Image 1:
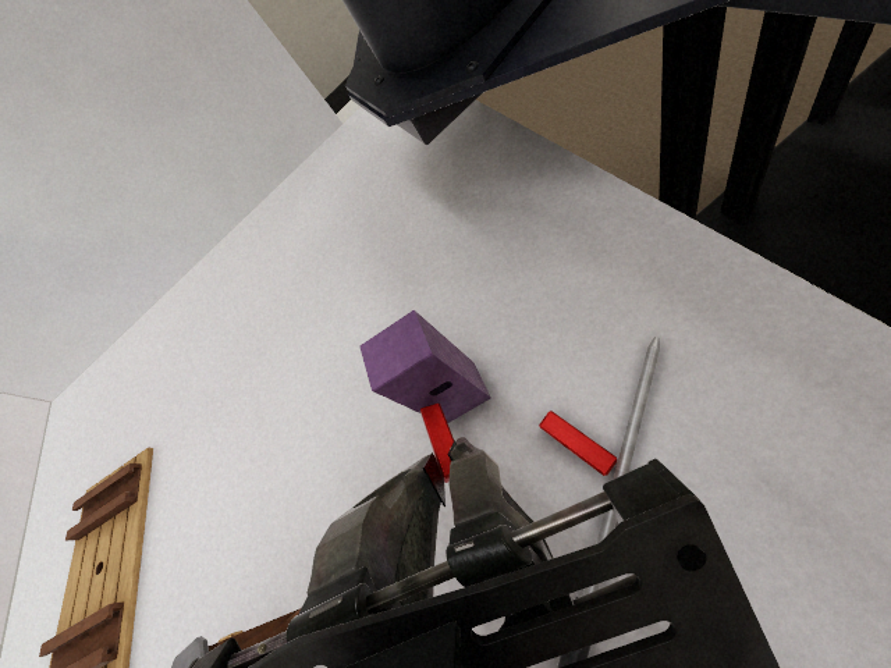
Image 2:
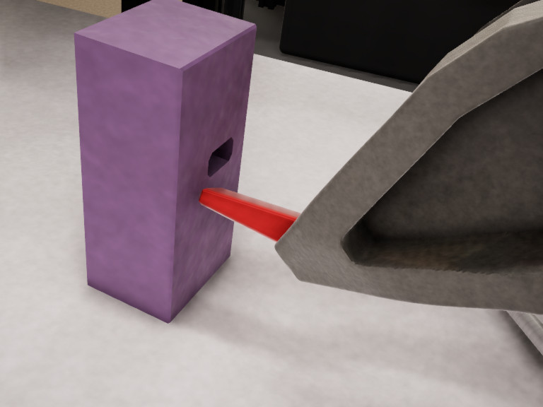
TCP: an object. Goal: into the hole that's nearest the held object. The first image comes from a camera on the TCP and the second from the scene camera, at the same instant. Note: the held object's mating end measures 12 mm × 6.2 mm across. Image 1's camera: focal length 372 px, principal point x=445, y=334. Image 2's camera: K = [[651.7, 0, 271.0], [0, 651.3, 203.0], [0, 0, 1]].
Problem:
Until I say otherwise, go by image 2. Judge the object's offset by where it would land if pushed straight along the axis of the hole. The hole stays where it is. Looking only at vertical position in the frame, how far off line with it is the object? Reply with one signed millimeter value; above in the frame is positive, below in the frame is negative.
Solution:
-10.8 mm

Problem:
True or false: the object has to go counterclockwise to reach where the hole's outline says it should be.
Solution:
True.

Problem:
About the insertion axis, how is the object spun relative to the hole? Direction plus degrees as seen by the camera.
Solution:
CW 29°

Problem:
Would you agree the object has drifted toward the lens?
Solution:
Yes

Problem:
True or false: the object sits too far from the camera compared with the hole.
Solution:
False

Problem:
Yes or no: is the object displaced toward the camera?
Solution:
Yes

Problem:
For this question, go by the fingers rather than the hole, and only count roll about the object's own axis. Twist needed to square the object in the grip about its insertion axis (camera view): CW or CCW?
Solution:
CCW
